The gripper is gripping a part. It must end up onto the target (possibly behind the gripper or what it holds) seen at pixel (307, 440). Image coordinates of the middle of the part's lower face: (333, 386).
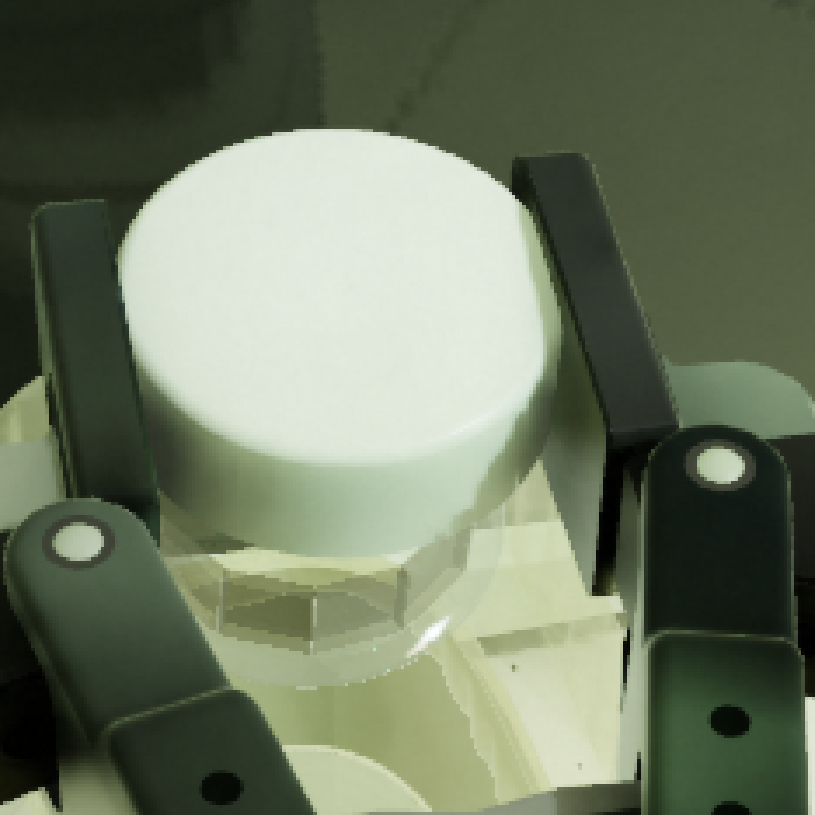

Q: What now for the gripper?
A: Tilt the part's tail end 7° toward the viewer, pivoting on its bottom. Move the part 2.1 mm to the left. Then guide it straight on.
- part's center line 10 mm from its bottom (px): (338, 311)
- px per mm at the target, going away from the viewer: 8.9
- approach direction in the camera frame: [-0.06, 0.49, 0.87]
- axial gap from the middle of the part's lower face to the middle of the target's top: 8.6 mm
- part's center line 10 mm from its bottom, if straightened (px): (338, 322)
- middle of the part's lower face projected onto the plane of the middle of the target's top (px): (329, 437)
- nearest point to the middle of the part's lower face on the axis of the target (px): (310, 388)
